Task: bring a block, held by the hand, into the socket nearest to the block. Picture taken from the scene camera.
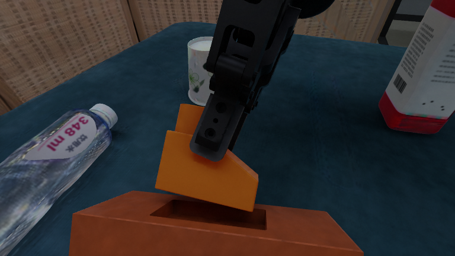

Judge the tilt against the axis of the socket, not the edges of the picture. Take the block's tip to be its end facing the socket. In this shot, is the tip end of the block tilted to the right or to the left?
It's tilted to the left.
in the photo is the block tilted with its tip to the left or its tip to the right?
left
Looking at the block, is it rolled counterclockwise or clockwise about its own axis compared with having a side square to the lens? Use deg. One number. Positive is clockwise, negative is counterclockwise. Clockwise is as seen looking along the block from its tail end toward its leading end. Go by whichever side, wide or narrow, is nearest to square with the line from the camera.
+10
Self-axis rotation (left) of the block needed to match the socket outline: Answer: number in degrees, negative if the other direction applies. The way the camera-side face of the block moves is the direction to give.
+1
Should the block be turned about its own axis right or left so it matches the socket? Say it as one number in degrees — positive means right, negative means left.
-1
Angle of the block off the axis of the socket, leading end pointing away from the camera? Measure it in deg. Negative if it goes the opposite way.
+1
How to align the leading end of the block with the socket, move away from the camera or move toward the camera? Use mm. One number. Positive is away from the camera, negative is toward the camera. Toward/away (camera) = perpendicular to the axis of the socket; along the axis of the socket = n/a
-14.9
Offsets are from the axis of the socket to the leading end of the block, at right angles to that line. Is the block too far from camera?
Yes
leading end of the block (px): [207, 194]
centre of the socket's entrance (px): [212, 212]
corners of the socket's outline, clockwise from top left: [148, 215], [173, 199], [265, 209], [266, 230]
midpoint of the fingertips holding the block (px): [214, 145]
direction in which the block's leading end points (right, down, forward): [-0.19, 0.98, -0.05]
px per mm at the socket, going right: 1.6
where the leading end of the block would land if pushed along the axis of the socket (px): [206, 204]
